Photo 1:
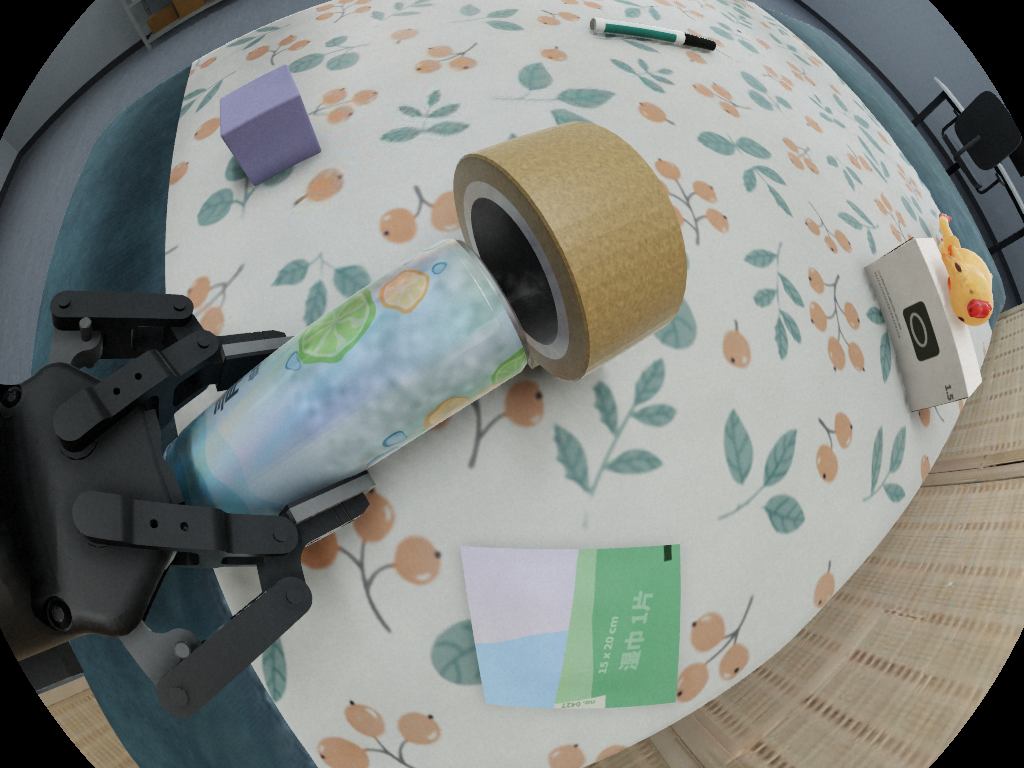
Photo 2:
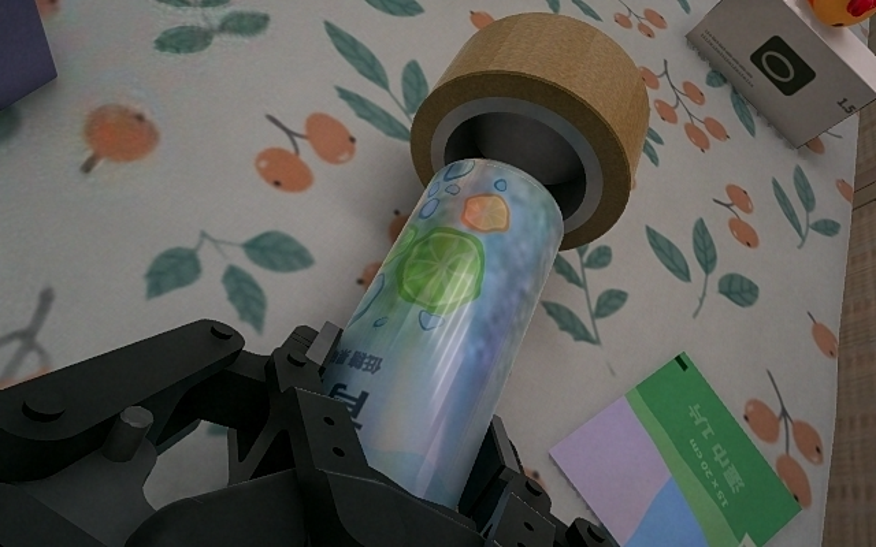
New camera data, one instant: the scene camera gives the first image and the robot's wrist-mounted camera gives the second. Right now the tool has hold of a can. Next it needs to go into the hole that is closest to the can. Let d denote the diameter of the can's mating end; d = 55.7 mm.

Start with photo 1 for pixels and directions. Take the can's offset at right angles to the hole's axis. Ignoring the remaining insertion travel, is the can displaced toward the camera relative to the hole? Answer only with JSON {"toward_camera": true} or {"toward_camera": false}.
{"toward_camera": false}
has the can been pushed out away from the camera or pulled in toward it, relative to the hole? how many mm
pushed out away from the camera, 7 mm
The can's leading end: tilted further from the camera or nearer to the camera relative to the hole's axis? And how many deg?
5° nearer
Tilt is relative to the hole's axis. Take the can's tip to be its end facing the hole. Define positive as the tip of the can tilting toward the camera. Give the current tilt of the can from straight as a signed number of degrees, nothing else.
5
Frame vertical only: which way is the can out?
Toward the bottom
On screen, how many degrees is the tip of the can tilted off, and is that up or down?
3°, up
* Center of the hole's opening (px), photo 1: (510, 273)
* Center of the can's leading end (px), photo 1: (493, 298)
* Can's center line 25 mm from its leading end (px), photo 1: (434, 334)
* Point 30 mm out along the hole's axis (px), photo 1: (433, 312)
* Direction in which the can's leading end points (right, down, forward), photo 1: [0.84, -0.53, 0.08]
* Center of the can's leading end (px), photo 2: (499, 204)
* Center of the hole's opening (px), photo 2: (511, 176)
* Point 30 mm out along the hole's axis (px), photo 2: (485, 230)
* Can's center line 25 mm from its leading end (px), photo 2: (475, 253)
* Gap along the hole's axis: 8 mm
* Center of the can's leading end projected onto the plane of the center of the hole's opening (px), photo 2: (505, 191)
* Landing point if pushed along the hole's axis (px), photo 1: (511, 289)
